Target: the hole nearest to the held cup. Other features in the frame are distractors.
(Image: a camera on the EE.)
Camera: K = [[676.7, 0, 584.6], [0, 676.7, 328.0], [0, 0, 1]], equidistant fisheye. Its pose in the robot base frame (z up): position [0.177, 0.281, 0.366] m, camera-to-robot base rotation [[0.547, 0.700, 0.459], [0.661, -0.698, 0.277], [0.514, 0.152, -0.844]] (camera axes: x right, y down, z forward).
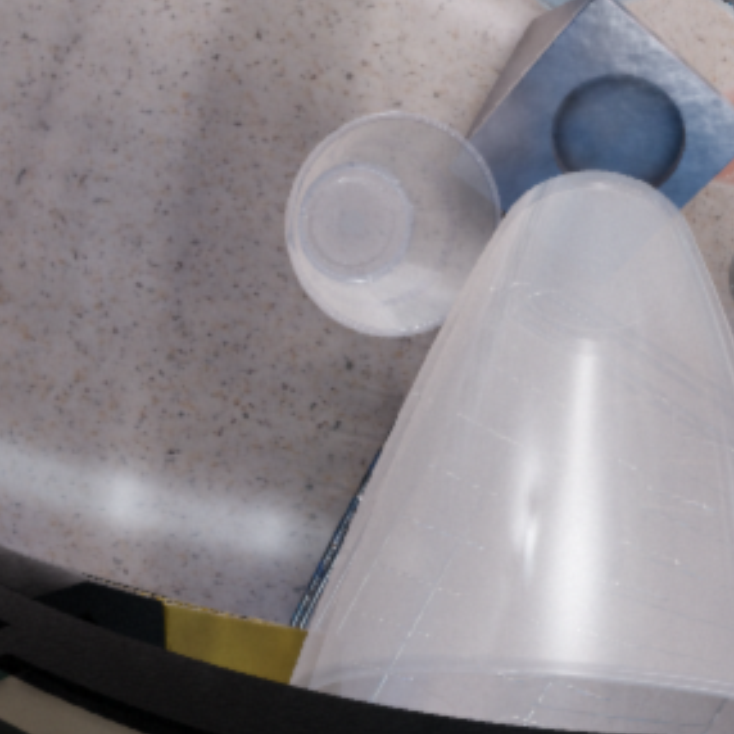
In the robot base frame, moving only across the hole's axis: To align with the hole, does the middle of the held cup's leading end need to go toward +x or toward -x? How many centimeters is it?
0.91 cm +x
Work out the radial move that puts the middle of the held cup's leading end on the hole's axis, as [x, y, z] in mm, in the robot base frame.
[9.1, 2.4, 2.0]
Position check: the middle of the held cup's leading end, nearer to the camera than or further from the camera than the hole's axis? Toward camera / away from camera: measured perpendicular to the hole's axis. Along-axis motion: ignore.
Nearer
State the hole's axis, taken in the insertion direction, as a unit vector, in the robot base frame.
[0.00, 0.65, -0.76]
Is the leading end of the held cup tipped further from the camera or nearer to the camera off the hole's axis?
Nearer
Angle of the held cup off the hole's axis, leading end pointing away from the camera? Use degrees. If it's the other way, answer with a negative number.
-4
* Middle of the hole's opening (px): (617,139)
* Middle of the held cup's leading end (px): (594,259)
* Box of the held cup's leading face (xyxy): [495, 168, 694, 336]
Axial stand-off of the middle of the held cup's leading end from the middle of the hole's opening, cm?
Unclear at this size: about 10.70 to 14.00 cm. A closer look would help.
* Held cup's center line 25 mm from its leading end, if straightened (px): (592,305)
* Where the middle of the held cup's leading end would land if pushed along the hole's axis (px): (601,126)
